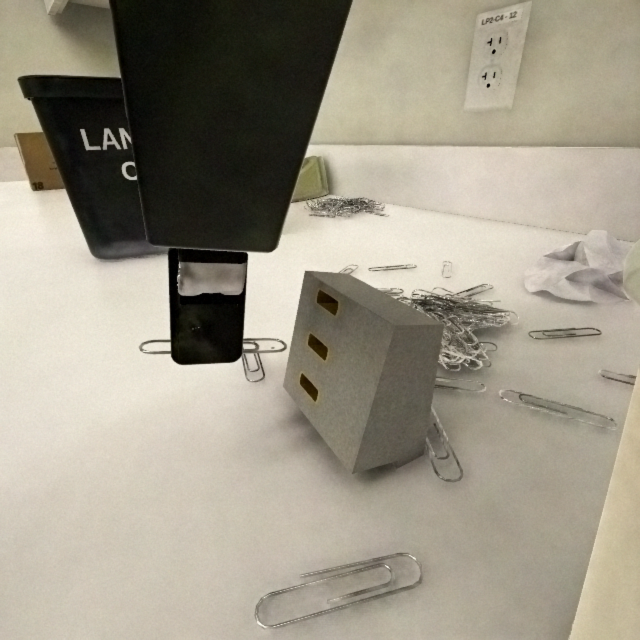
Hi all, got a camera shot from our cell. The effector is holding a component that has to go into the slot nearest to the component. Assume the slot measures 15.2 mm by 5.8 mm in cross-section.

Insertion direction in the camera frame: [0.85, -0.01, 0.53]
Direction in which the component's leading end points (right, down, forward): [0.94, 0.00, 0.35]
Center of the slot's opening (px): (317, 346)
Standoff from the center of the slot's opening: 15.9 mm
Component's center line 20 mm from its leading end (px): (231, 346)

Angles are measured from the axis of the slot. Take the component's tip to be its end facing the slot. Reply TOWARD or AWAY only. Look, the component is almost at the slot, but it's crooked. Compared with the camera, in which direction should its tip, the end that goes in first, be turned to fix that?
AWAY

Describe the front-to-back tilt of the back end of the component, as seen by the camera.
Leaning away from the camera

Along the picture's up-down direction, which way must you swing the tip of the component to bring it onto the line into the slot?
Upward

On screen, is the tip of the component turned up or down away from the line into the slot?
down
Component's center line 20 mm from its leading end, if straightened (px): (233, 347)
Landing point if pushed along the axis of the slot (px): (323, 343)

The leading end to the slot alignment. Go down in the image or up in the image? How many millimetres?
1.2 mm down

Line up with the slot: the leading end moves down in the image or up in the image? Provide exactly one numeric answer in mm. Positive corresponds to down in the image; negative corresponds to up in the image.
1.2
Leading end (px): (286, 344)

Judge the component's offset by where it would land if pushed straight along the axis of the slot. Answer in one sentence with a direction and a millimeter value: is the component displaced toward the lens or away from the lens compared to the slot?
It is displaced 4.5 mm toward the lens.

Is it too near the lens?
Yes
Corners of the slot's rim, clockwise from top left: (309, 332), (328, 348), (325, 361), (307, 344)
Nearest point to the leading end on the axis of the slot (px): (281, 348)
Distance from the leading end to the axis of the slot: 4.7 mm
